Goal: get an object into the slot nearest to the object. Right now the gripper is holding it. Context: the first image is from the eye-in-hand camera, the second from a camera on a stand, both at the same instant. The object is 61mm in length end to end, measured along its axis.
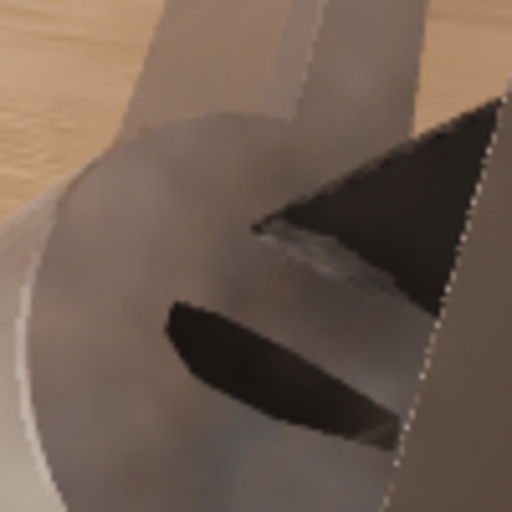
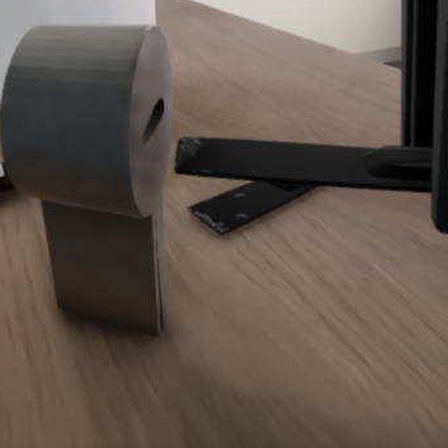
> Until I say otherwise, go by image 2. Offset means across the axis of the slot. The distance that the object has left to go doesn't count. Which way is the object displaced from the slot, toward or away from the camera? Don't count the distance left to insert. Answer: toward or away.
away
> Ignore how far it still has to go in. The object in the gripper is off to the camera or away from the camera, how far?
Away from the camera, 3 mm.
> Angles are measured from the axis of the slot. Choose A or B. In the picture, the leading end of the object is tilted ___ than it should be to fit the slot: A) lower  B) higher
A
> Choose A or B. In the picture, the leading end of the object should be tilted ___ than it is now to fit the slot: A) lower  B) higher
B
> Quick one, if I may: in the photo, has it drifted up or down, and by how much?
Down, 6 mm
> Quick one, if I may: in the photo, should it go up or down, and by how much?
Up, 6 mm
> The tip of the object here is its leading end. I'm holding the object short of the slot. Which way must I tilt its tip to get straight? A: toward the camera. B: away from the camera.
A
